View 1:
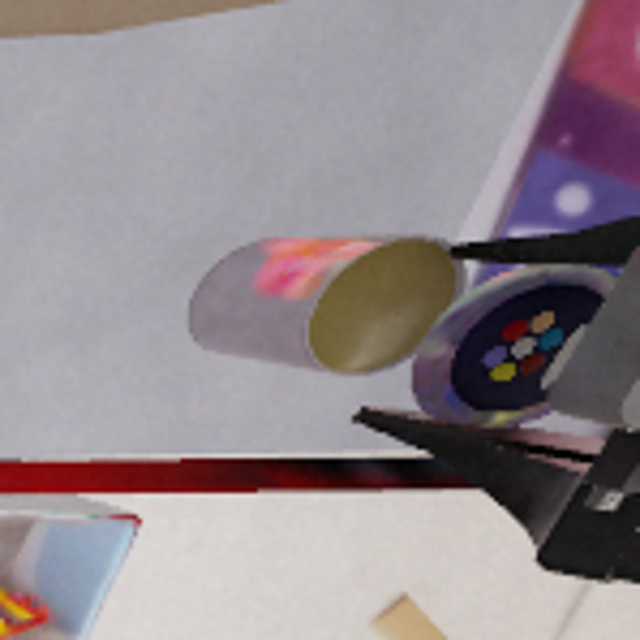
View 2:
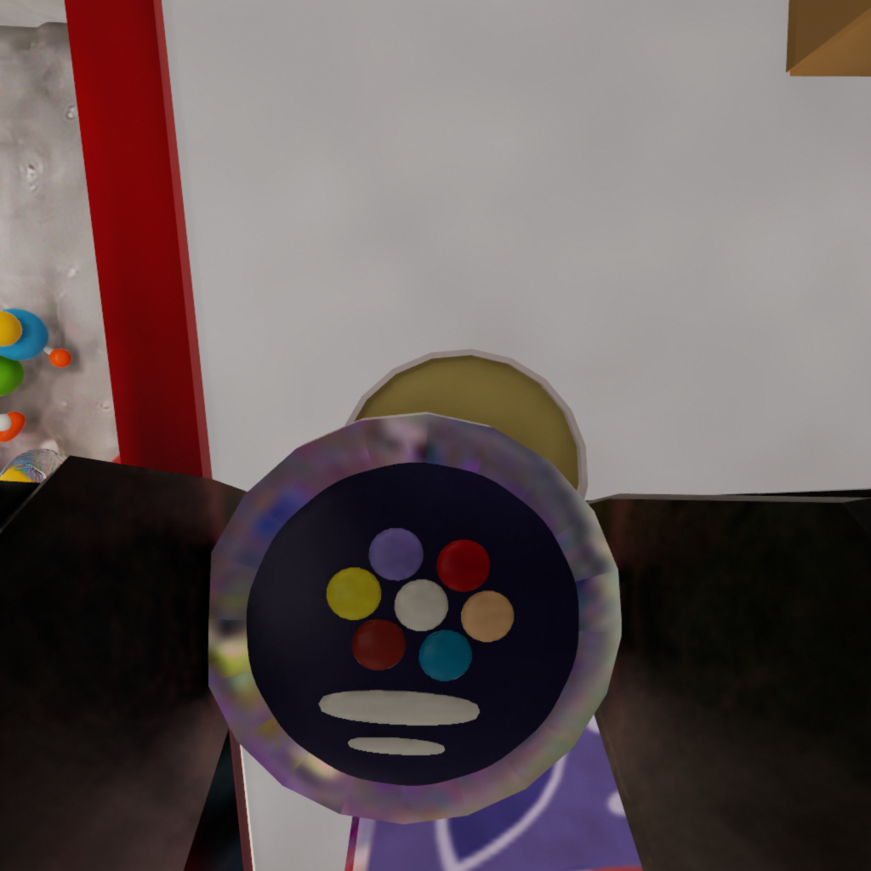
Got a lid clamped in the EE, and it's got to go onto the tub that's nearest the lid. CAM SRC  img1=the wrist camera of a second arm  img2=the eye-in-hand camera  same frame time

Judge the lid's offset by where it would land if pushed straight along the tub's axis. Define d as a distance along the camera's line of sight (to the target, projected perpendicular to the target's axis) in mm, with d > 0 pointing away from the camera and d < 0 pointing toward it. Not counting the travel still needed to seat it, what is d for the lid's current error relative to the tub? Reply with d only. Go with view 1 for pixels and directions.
10.7

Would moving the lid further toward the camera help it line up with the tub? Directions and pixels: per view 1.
Yes

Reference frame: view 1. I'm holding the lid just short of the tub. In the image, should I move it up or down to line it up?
up

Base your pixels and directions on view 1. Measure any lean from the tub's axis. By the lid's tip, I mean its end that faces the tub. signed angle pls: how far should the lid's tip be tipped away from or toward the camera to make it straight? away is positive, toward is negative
-2°

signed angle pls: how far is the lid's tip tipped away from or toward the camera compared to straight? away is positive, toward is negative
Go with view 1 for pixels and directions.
+2°
